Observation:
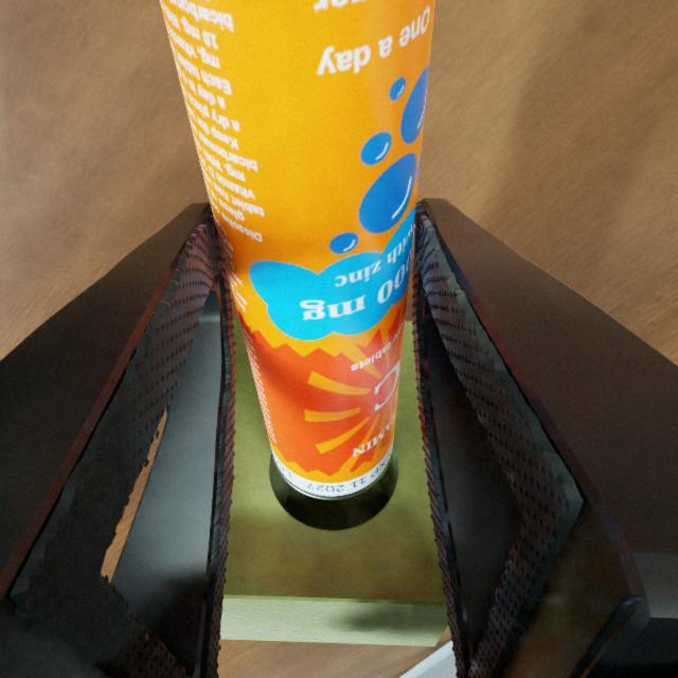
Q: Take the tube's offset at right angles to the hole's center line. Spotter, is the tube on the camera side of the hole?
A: No

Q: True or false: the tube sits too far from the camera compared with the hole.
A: True
